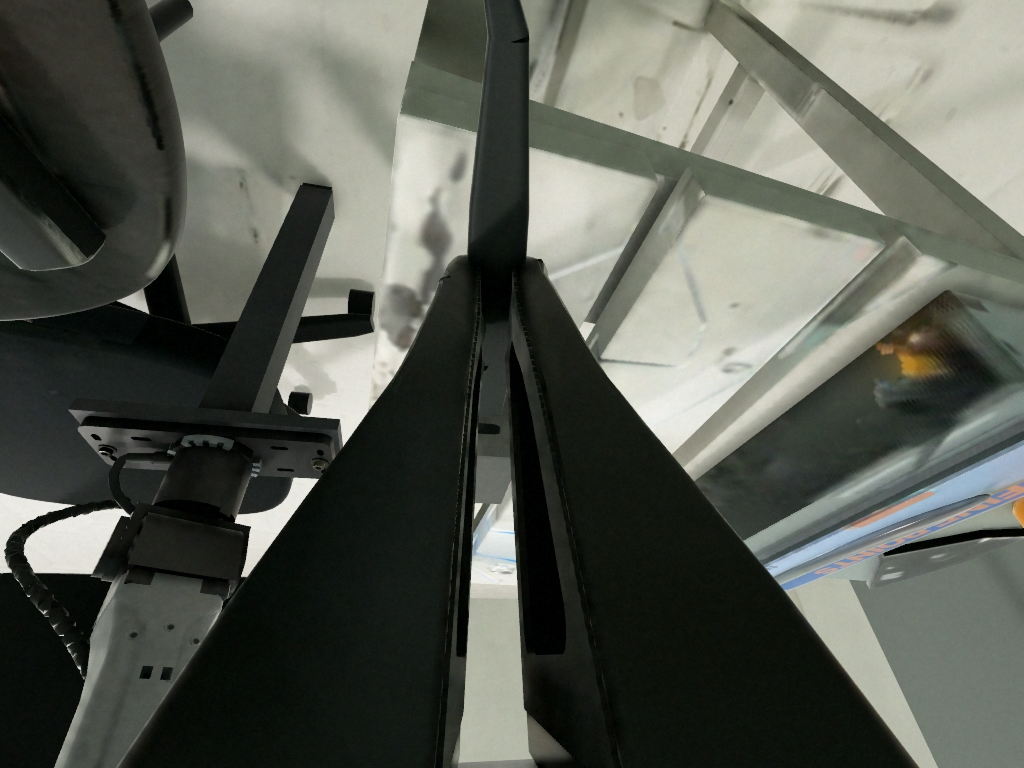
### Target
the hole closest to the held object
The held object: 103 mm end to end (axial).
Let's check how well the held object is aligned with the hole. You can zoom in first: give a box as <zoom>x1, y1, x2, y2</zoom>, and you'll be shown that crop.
<zoom>420, 310, 590, 480</zoom>
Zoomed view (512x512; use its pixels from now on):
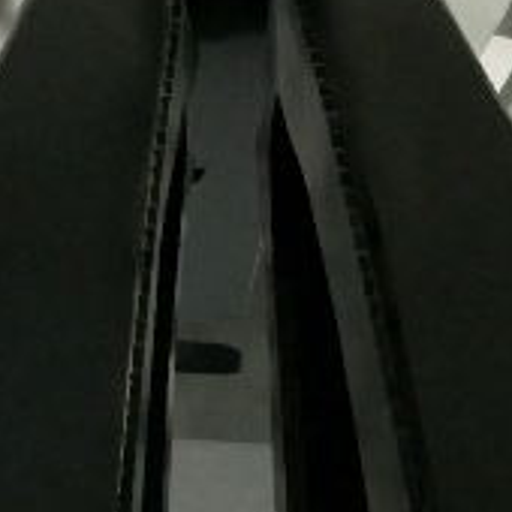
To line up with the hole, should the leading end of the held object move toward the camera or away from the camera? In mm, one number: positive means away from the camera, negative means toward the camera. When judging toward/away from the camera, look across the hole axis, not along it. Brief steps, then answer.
Leading end at [205, 312], hole at [190, 357]
Gap along the axis ≈ 7.4 mm
Pushed straight in, it lands at [192, 358]
Its miss has a component of 0.6 px toward the camera
Scale that way ≈ 8.94 px/mm
Offset = 0.6 / 8.94 = 0.1 mm
=> 0.1
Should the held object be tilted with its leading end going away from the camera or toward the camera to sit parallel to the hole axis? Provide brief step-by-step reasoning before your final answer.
Leading end at [205, 312]
30 mm back along its center line: [213, 119]
If it were straight, that would be at [273, 73]
The difference has a component of 54.2 px toward the camera
At about 9.84 px/mm, that's 54.2 / 9.84 = 5.5 mm
Its rear end leans asin(5.5 / 30) = 11° that way, so its leading end points away from the camera
=> toward
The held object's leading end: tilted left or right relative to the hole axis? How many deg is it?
6° right
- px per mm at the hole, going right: 10.9
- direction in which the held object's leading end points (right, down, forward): [-0.06, 0.51, 0.86]
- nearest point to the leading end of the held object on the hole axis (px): [203, 310]
